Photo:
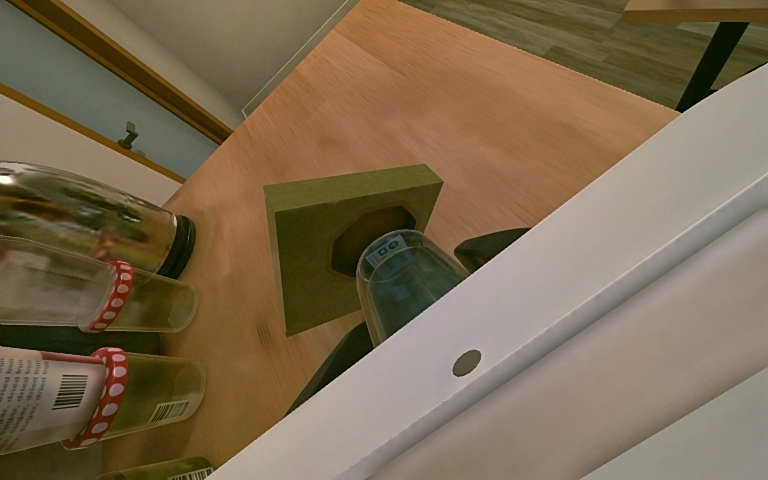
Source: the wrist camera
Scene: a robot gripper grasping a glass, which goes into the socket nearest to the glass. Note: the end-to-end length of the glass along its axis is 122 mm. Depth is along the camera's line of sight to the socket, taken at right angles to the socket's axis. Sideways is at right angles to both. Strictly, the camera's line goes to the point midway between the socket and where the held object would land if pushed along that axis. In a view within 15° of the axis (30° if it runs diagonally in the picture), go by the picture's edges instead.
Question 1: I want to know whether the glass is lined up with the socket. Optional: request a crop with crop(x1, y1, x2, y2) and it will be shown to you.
crop(290, 160, 500, 370)
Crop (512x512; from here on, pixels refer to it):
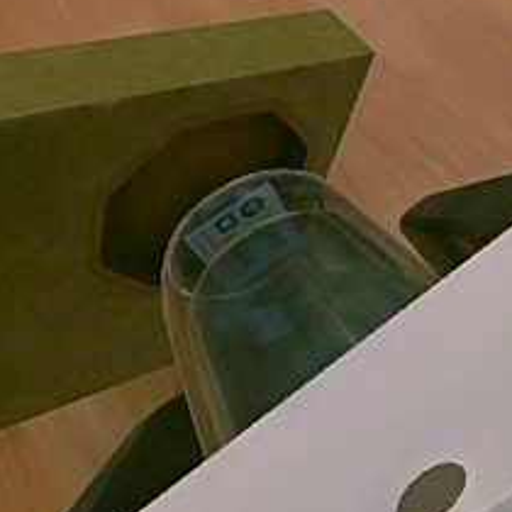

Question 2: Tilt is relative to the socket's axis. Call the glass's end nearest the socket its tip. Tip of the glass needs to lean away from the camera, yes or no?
No

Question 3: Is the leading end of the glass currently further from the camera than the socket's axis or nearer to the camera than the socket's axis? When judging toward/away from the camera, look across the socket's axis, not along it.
further

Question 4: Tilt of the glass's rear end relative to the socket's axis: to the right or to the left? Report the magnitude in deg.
left, 1°

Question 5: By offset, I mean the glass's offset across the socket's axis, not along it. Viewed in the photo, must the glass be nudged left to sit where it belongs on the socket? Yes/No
Yes

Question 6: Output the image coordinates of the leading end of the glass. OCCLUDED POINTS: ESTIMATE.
[244, 236]

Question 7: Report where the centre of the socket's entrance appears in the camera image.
[207, 205]

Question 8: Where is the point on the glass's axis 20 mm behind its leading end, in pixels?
[280, 291]

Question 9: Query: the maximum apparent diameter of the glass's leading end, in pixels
180 px

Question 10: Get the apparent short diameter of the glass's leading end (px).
104 px

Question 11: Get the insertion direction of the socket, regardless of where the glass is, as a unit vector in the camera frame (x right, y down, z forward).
[-0.48, -0.68, 0.56]

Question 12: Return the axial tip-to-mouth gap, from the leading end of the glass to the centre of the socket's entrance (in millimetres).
4.3 mm

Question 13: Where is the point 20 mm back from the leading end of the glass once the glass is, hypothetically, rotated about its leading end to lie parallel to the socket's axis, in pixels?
[283, 293]

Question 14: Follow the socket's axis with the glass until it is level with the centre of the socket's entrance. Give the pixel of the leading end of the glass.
[236, 225]
